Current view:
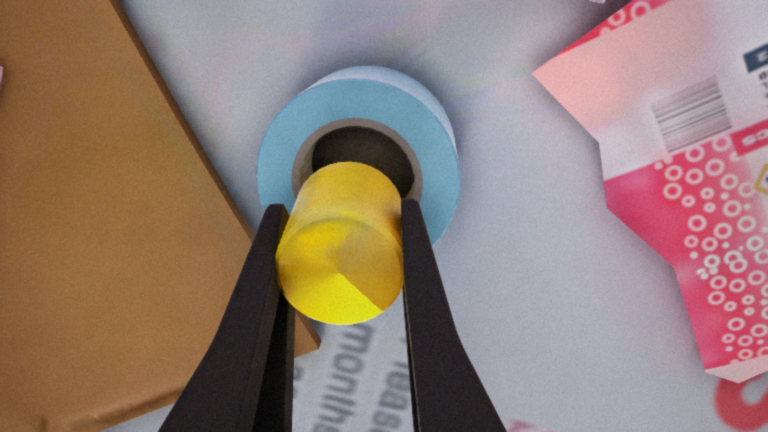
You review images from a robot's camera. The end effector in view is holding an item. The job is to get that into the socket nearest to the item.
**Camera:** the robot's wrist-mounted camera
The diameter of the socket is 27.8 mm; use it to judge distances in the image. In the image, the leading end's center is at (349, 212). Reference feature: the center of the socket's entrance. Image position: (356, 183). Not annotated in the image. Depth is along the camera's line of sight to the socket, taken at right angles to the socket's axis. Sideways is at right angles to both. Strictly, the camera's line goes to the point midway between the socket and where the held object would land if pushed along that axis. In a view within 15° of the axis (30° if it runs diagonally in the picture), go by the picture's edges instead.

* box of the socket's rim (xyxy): [299, 125, 414, 237]
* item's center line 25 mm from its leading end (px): (341, 262)
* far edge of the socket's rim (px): (336, 232)
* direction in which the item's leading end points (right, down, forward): [0.01, -0.41, 0.91]
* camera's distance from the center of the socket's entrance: 14.0 cm
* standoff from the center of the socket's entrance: 3 mm
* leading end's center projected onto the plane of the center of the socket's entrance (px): (350, 208)
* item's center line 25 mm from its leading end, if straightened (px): (332, 254)
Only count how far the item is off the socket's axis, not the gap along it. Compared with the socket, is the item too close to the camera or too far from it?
Too far
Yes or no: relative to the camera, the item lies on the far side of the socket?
Yes
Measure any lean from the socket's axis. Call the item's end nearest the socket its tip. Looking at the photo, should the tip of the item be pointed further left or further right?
It should be pointed further right.
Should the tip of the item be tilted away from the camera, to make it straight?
Yes
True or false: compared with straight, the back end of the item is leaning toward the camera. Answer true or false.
false
